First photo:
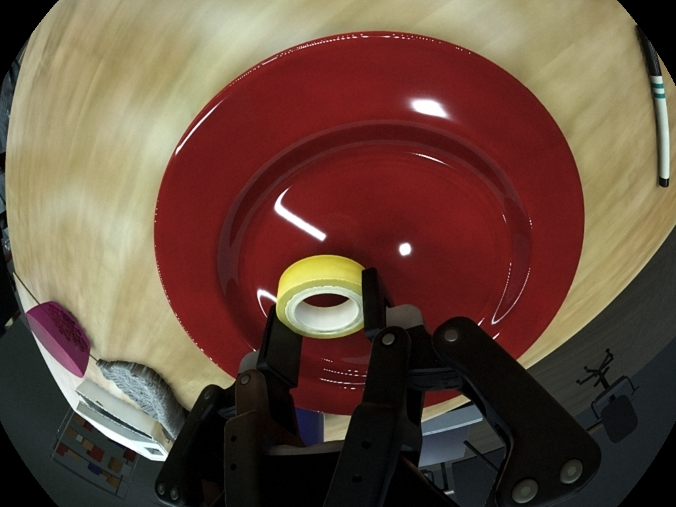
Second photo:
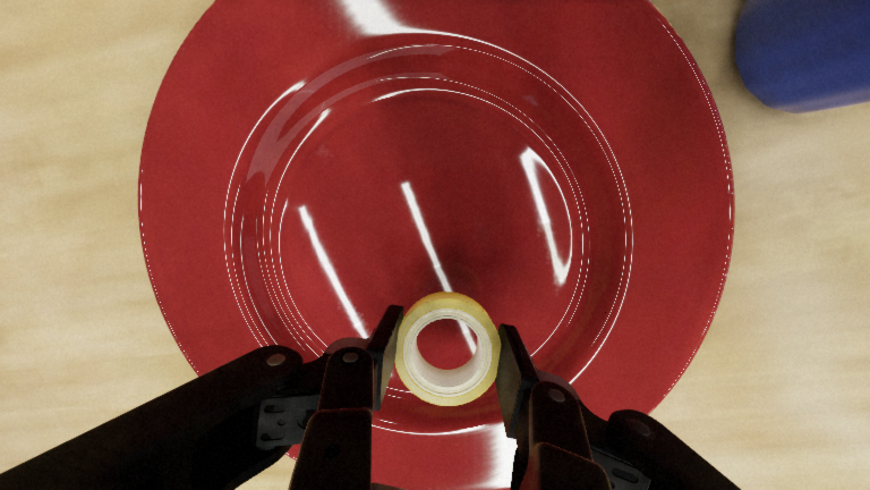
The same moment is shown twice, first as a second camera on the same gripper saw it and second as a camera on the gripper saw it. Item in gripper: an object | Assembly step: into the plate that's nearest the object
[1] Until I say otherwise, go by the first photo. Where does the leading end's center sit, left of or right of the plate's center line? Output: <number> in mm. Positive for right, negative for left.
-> -29.2

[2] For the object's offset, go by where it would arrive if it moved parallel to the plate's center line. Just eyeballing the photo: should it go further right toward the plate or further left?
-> It should go further right.

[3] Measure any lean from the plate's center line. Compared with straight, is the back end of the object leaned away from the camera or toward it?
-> Away from the camera

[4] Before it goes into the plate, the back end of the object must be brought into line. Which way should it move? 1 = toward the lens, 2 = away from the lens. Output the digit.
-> 1

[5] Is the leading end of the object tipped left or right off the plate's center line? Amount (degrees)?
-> Left, 4°

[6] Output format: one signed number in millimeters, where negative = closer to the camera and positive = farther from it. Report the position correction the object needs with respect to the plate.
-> 20.1

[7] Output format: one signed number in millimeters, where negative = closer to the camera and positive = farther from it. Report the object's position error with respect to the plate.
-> -20.1
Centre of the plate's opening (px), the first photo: (383, 308)
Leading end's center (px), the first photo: (325, 289)
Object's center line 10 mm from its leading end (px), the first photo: (326, 305)
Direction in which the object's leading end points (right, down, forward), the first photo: [-0.06, -0.66, 0.75]
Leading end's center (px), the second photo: (446, 339)
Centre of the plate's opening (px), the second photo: (417, 268)
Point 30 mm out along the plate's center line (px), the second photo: (406, 293)
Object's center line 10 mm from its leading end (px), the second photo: (447, 348)
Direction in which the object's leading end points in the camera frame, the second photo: [0.03, -0.02, 1.00]
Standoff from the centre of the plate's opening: 6.3 mm
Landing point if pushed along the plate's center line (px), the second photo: (447, 332)
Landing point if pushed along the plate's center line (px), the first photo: (326, 281)
